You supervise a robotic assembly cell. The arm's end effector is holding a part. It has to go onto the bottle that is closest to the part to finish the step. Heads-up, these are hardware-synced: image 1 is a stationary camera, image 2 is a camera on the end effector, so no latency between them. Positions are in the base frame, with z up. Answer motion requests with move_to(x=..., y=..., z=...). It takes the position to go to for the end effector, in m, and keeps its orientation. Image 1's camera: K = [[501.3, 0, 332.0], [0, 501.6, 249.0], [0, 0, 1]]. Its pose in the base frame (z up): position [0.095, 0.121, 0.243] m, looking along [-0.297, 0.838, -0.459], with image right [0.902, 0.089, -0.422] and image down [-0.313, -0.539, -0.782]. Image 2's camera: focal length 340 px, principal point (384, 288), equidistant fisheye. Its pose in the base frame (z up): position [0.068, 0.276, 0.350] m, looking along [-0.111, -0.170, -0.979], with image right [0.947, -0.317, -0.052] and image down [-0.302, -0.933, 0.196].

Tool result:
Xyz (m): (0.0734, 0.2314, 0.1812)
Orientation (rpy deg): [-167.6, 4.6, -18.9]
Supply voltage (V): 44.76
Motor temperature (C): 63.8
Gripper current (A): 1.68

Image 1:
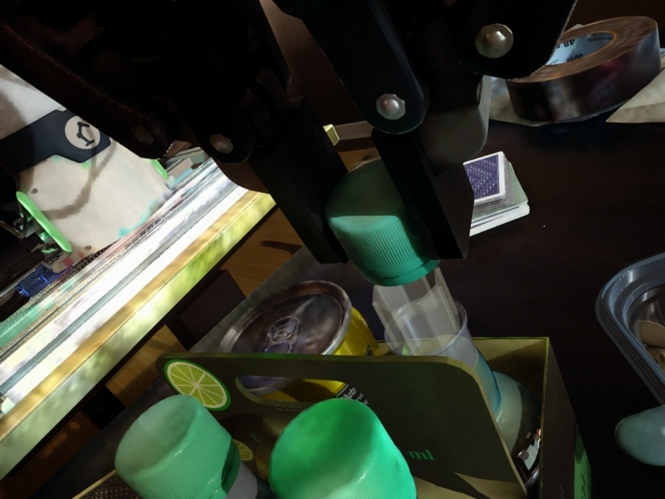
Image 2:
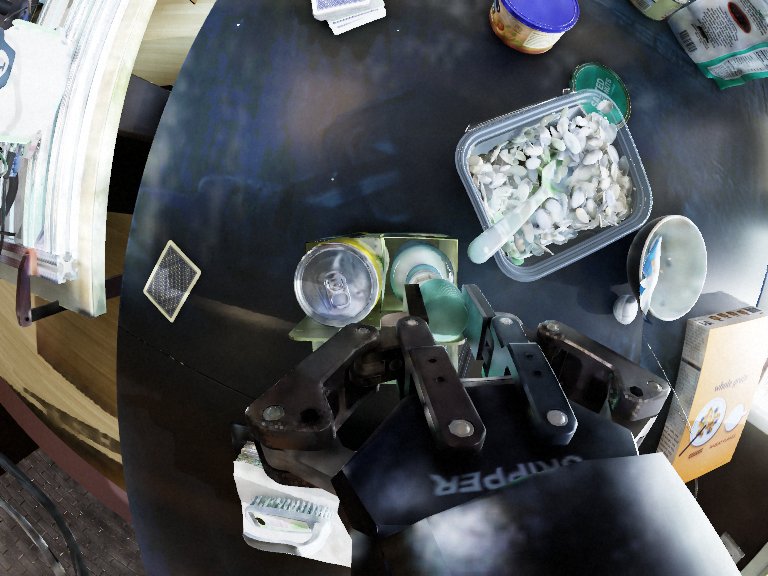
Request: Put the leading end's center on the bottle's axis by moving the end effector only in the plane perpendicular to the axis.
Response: move_to(x=0.0700, y=0.2316, z=0.1812)
